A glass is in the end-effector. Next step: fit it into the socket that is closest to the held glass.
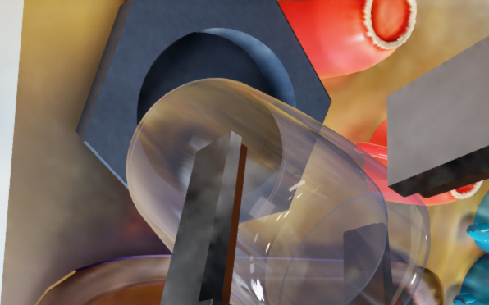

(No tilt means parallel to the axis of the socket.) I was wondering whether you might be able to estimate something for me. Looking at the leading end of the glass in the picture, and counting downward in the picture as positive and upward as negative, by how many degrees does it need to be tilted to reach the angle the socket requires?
+5.5°
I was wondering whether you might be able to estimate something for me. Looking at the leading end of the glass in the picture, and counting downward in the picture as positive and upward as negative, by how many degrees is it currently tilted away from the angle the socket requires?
-5.5°
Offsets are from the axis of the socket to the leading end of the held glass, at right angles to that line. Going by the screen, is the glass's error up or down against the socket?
The error is down on the screen.
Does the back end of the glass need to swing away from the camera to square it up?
No
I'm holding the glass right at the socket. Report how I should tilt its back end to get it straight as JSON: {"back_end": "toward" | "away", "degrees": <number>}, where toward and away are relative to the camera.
{"back_end": "toward", "degrees": 3.8}
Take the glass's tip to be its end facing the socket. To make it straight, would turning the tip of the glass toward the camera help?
No
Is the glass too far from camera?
No
